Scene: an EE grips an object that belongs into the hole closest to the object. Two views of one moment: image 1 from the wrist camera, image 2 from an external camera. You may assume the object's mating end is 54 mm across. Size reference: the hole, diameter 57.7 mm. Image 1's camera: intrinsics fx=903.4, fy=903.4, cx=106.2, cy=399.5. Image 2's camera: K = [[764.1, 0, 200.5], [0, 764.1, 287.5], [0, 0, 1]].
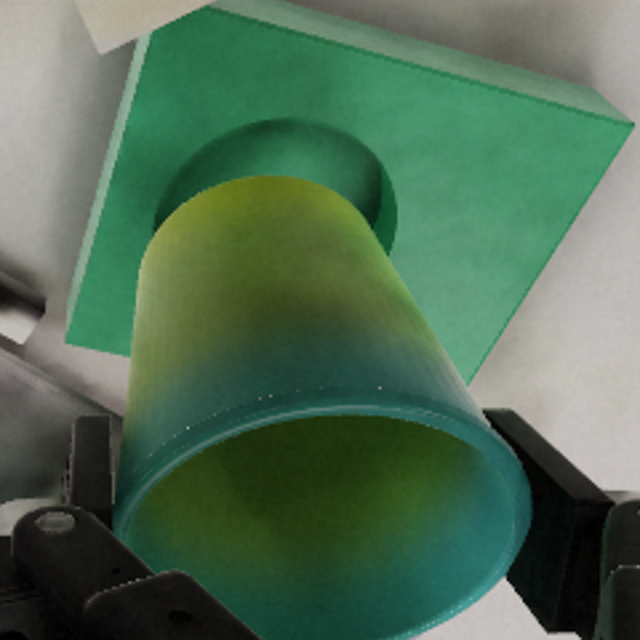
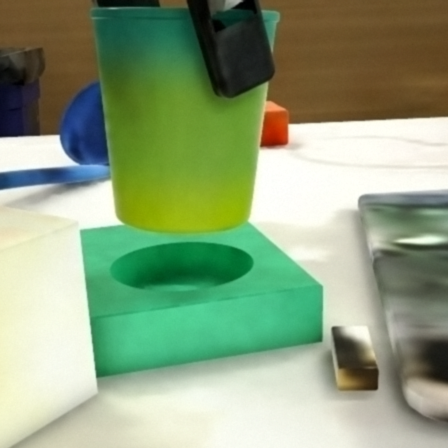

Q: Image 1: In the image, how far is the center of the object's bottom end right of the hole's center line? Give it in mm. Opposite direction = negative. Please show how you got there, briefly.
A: Leading end at (255, 275), hole at (273, 236)
Gap along the axis ≈ 20.9 mm
Pushed straight in, it lands at (244, 230)
Its miss has a component of 26.2 px left
Scale that way ≈ 4.3 px/mm
Offset = 26.2 / 4.3 = 6.1 mm
Answer: -6.1
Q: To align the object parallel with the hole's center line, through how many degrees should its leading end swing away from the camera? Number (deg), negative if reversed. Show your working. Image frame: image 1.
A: If it were straight, the object would be seen about 32° from end-on
It's seen about 37° from end-on
Its rear end leans 37 - 32 = 5° away from the camera, so its leading end points towards the camera
Answer: 5
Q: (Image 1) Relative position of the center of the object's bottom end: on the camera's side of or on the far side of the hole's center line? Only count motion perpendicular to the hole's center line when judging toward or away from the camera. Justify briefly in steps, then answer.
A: Image 1: leading end at (255, 275), hole at (273, 236)
Image 2: leading end at (183, 218), hole at (181, 264)
Let g be the gap along the axis, d the offset away from image 1's camera, and s the offset to the right in image 1
s ≈ -6.1 mm
In image 1 it looks 7.0 mm out along the axis: 0.5 g + 0.87 d + 0.02 s = 7.0
In image 2 it looks 17.3 mm out along the axis: 0.94 g + 0.24 d + 0.24 s = 17.3
Solving: g = 20.9 mm, d = -3.9 mm
Answer: Camera's side
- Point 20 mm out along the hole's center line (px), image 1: (286, 280)
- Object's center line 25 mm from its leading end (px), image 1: (271, 349)
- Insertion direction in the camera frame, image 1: [0.01, -0.62, 0.78]
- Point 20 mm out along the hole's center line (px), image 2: (178, 216)
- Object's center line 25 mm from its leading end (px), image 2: (183, 153)
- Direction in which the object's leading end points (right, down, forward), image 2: [-0.02, 0.95, 0.32]
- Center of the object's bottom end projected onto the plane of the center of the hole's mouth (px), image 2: (186, 270)
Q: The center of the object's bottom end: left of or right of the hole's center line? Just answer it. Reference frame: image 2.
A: Right
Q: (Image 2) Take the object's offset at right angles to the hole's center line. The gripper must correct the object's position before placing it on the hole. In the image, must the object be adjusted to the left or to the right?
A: To the left
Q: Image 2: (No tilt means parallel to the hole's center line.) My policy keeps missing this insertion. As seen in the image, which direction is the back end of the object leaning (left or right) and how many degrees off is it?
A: Right, 4 degrees
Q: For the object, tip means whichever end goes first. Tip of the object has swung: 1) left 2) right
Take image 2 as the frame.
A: 1
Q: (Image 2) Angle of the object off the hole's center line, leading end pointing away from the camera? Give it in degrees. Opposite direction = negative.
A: -3
